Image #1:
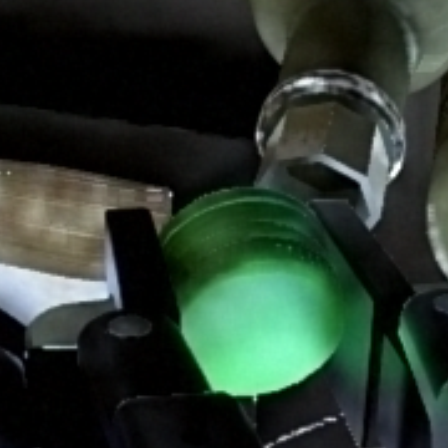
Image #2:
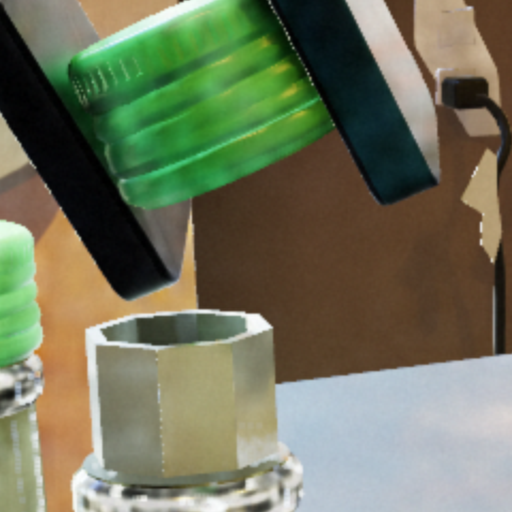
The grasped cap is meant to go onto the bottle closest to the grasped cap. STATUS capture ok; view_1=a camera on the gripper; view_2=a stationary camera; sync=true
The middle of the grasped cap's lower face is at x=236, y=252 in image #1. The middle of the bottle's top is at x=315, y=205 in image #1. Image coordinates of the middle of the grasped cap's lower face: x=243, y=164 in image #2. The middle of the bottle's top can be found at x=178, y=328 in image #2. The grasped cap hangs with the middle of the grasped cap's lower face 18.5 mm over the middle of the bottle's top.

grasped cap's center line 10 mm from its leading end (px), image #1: x=248, y=299
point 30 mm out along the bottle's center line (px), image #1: x=281, y=343
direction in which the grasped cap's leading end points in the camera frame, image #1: [-0.01, -0.63, 0.77]
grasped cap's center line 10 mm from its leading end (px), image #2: x=203, y=76
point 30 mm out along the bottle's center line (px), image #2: x=161, y=51
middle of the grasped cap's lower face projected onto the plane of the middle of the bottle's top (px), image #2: x=252, y=336
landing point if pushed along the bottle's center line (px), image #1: x=261, y=172
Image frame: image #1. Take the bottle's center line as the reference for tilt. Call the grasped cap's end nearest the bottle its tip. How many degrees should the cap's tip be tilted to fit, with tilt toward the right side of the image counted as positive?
21°
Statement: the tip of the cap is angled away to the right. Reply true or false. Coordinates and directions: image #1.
false
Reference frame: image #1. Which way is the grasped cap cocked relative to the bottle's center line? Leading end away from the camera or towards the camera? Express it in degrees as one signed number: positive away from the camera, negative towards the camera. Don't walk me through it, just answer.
6
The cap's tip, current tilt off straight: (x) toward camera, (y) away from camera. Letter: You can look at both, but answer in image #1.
y
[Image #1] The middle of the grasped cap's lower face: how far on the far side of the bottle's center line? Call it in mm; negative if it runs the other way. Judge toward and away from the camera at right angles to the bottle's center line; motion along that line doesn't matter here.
-3.4
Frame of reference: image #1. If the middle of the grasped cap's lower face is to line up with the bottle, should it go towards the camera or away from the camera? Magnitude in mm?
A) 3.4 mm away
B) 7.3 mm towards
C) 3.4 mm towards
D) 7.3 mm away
A
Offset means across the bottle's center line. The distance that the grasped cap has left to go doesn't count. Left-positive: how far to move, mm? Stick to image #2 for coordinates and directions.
7.9 mm
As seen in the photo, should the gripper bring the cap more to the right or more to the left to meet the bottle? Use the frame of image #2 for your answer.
It should bring it more to the left.
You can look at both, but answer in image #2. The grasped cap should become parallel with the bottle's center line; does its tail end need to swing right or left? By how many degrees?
21 degrees right
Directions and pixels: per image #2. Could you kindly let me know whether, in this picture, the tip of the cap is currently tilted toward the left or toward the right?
The tip is tilted toward the right.
